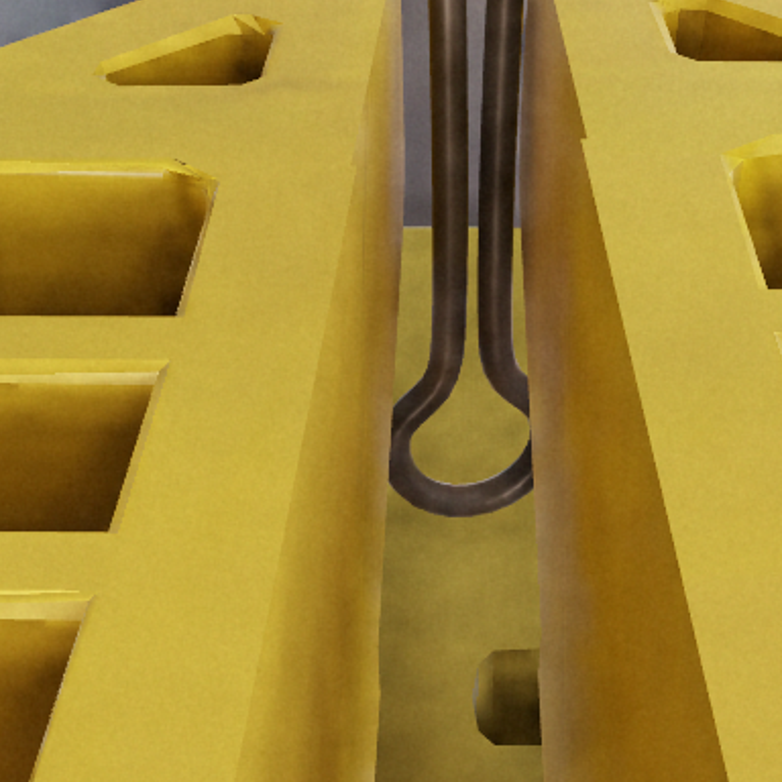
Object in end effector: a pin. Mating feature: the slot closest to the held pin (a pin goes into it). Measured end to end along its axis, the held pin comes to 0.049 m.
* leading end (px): [469, 513]
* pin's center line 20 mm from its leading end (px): [474, 124]
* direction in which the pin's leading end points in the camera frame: [0.01, 0.76, 0.65]
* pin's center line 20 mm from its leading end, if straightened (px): [473, 230]
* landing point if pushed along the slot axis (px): [466, 678]
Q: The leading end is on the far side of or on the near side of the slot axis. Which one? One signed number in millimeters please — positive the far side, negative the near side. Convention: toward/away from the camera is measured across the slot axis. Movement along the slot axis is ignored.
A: 0.4
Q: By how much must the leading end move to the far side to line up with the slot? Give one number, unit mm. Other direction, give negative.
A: -0.4
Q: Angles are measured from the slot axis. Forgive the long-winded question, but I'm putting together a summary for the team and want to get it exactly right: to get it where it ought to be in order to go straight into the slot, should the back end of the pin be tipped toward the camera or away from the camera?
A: Toward
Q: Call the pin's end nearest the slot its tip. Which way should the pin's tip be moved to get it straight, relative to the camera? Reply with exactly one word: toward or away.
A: away
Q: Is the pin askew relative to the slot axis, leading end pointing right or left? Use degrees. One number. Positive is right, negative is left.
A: 1
